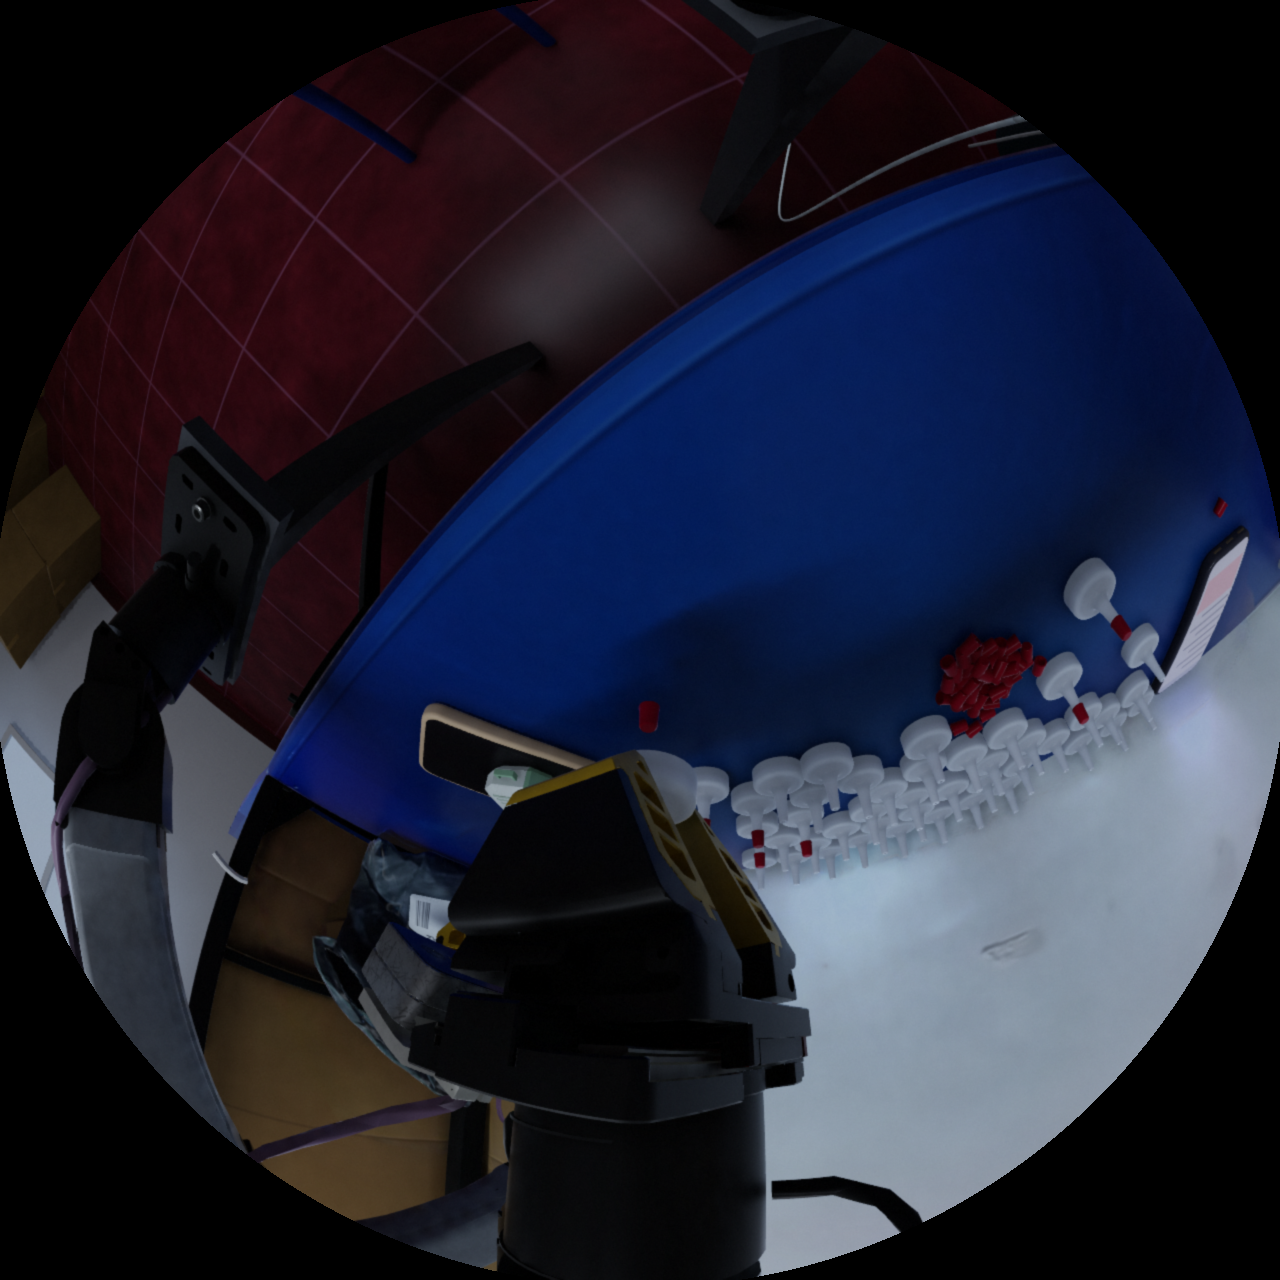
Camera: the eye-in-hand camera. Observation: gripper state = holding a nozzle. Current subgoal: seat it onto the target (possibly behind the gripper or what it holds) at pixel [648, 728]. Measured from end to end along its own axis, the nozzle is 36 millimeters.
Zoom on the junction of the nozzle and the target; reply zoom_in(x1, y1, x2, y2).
zoom_in(580, 690, 720, 830)
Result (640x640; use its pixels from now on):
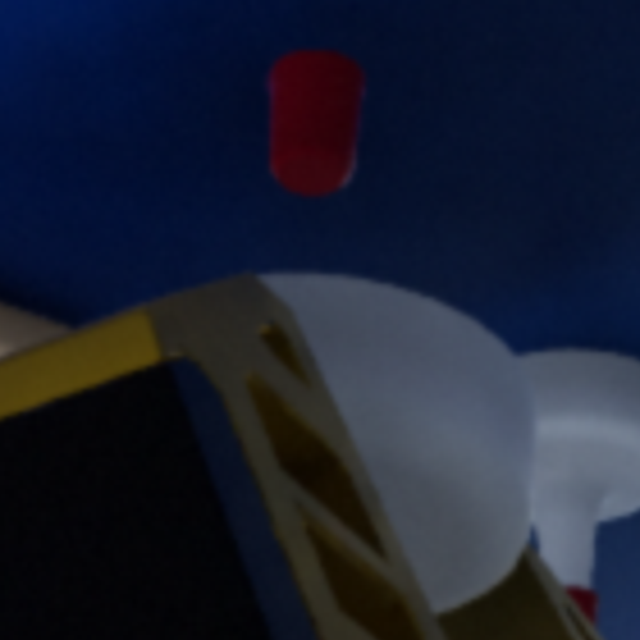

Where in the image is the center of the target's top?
(311,176)

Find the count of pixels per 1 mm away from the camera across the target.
6.8

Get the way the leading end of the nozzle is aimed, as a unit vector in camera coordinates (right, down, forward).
[0.11, -0.61, 0.78]

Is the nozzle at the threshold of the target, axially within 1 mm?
no

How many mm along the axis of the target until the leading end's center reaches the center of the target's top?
25.1 mm

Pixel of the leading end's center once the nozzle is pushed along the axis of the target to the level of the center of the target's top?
(336,135)

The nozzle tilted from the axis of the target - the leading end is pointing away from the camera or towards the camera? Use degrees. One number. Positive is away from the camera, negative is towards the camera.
5

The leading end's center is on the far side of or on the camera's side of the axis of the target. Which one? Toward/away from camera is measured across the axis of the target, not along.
camera's side

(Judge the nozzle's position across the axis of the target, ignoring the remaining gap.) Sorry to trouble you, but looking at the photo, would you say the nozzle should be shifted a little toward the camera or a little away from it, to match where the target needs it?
away

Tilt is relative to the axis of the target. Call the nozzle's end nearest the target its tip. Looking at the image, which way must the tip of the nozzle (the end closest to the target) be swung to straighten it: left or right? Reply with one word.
left

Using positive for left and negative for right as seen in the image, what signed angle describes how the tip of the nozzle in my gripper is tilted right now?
-3°

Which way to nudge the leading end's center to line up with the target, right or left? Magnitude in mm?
1.9 mm left

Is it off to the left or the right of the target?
right
